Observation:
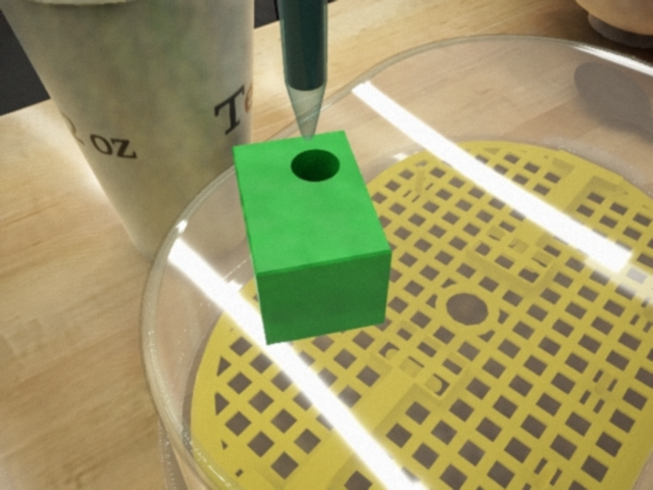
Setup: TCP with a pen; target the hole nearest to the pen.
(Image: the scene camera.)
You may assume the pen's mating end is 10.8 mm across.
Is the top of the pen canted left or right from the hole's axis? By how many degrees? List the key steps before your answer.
Bottom at (308, 138)
30 mm back along its center line: (304, 35)
If it were straight, that would be at (303, 35)
The difference has a component of 0.6 px right
At about 4.29 px/mm, that's 0.6 / 4.29 = 0.1 mm
Its top leans asin(0.1 / 30) = 0° that way
Answer: 0 degrees
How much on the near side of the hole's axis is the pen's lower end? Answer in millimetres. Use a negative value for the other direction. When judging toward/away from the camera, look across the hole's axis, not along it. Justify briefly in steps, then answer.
Bottom at (308, 138), hole at (315, 165)
Gap along the axis ≈ 6.5 mm
Pushed straight in, it lands at (308, 156)
Its miss has a component of 8.4 px to the far side
Scale that way ≈ 2.37 px/mm
Offset = 8.4 / 2.37 = 3.5 mm
Answer: -3.5
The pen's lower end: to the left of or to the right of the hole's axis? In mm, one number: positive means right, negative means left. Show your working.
Bottom at (308, 138), hole at (315, 165)
Gap along the axis ≈ 6.5 mm
Pushed straight in, it lands at (308, 156)
Its miss has a component of 6.3 px left
Scale that way ≈ 3.62 px/mm
Offset = 6.3 / 3.62 = 1.7 mm
Answer: -1.7
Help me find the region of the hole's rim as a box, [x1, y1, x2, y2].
[290, 149, 339, 181]
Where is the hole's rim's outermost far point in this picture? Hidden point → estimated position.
(314, 149)
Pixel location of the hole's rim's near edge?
(316, 181)
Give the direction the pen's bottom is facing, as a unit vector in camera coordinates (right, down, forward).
[0.00, 0.67, 0.74]
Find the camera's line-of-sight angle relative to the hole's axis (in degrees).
49 degrees
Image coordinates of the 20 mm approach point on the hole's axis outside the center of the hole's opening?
(313, 103)
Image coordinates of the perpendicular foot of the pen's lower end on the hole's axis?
(314, 146)
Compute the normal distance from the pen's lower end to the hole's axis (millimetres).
4.0 mm
